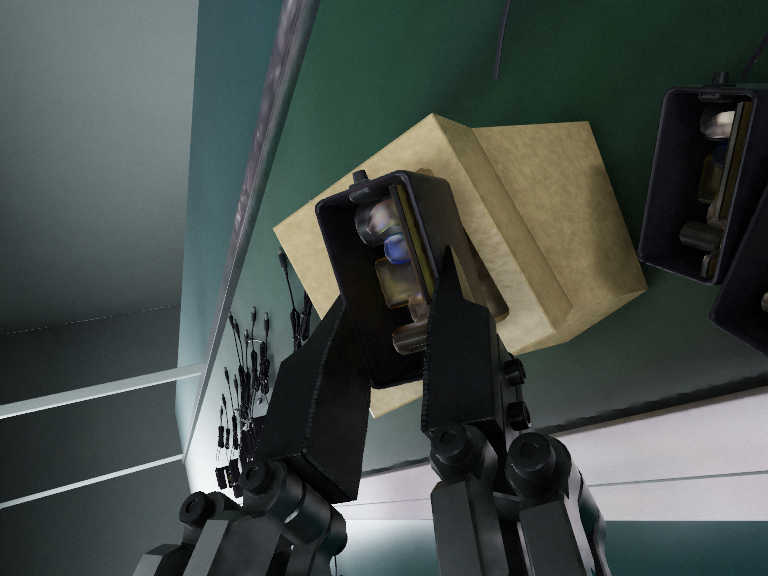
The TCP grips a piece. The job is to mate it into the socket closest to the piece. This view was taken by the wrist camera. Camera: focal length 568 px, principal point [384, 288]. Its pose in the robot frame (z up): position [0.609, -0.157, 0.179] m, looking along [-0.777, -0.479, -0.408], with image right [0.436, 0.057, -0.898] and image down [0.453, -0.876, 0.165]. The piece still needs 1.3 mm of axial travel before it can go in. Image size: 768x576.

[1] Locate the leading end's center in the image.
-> [432, 268]

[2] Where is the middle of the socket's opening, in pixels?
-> [430, 261]

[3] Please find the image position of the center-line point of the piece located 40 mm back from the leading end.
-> [387, 283]

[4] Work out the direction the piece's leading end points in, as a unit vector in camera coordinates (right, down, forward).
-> [0.35, -0.12, 0.93]

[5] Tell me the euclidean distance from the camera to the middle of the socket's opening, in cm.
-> 17.5 cm

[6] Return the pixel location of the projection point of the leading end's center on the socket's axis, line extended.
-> [429, 261]

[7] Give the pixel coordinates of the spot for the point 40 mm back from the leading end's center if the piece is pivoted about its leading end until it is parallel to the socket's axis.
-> [377, 288]

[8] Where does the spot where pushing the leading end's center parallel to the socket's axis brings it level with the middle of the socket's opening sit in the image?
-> [433, 268]

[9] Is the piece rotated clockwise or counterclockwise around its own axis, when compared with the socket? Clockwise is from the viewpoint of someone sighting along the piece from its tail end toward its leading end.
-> clockwise

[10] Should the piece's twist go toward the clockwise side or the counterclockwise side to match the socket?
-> counterclockwise

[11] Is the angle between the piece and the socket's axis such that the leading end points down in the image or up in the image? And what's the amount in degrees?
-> 0 degrees

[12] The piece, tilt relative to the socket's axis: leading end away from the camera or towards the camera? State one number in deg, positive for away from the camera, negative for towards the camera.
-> +4

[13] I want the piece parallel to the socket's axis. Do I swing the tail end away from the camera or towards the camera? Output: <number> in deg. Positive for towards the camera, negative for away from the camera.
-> -4

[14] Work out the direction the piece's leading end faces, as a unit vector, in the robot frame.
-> [-0.62, -0.32, -0.71]

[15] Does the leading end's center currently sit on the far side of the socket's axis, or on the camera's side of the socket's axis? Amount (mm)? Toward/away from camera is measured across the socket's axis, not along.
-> camera's side, 0.3 mm

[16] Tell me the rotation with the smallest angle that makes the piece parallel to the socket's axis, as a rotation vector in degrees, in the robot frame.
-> [2, -3, -1]

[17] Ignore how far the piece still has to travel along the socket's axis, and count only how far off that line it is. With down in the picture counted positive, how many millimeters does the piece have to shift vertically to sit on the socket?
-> -2.2 mm
